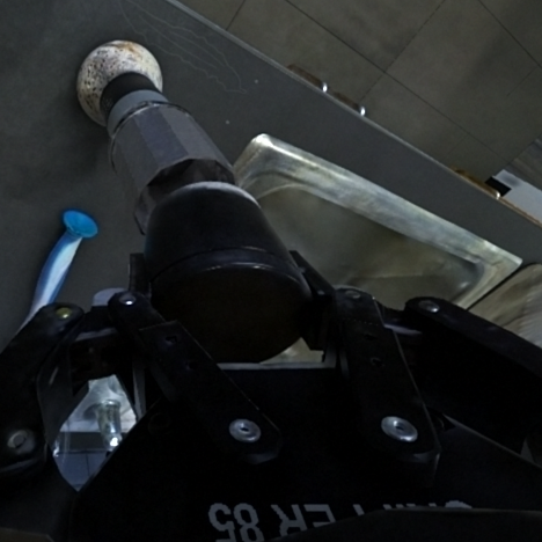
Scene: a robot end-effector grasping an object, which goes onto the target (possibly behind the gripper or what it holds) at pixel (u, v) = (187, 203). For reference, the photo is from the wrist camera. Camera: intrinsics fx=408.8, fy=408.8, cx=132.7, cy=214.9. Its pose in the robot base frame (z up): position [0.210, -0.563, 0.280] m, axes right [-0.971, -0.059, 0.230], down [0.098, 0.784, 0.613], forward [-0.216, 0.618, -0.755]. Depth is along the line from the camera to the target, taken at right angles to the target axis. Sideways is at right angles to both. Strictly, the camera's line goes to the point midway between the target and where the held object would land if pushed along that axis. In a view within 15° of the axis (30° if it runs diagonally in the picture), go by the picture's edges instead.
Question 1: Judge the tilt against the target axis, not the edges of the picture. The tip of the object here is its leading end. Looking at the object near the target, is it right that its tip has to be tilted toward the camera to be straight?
Yes
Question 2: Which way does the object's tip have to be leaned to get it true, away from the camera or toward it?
Toward
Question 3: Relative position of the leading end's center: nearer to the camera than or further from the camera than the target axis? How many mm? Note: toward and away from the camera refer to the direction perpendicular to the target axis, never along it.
9.4 mm further
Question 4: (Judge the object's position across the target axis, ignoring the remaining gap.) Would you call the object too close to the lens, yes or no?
No
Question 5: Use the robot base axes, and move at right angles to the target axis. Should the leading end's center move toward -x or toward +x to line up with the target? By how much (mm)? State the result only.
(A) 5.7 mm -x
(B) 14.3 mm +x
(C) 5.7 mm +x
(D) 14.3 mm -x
C
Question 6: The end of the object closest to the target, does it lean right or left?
It leans right.
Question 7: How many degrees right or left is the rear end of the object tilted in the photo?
11° left.
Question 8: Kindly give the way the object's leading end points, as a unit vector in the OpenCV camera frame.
[0.00, -0.63, 0.78]
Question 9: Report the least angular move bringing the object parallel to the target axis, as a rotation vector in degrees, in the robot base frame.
[1, -13, 0]
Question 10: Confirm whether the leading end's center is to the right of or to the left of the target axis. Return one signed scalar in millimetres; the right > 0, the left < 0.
+1.0
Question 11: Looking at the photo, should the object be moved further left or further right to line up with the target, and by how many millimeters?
Further left, 1.0 mm
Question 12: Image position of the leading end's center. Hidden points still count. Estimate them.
(203, 227)
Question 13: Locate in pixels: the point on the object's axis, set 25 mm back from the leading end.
(212, 269)
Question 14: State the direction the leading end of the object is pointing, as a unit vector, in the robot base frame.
[-0.23, -0.01, -0.97]
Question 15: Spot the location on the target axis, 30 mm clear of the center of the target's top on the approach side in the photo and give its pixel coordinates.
(213, 249)
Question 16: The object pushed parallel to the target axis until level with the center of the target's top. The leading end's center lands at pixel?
(196, 215)
